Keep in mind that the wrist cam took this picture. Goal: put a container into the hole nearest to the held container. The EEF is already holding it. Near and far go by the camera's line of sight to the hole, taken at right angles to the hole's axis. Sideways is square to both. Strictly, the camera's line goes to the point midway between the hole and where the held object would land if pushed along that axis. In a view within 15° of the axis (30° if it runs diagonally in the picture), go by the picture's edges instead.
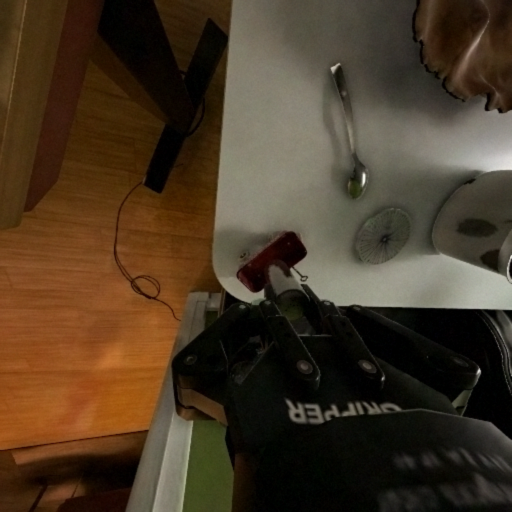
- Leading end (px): (275, 270)
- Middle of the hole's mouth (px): (272, 264)
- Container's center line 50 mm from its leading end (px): (284, 288)
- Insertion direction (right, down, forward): [-0.18, -0.41, 0.90]
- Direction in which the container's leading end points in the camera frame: [-0.05, -0.28, 0.96]

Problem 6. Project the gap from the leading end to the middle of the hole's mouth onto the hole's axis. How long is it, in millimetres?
Can't tell exactly from this far: probably 8 to 32 mm. A closer look would help.
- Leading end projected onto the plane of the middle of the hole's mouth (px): (272, 264)

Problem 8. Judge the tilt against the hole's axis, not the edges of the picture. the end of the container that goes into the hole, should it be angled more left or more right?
left

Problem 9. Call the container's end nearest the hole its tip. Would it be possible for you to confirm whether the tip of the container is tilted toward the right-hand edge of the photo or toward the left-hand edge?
It is tilted toward the right-hand edge.

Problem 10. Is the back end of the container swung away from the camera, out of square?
No
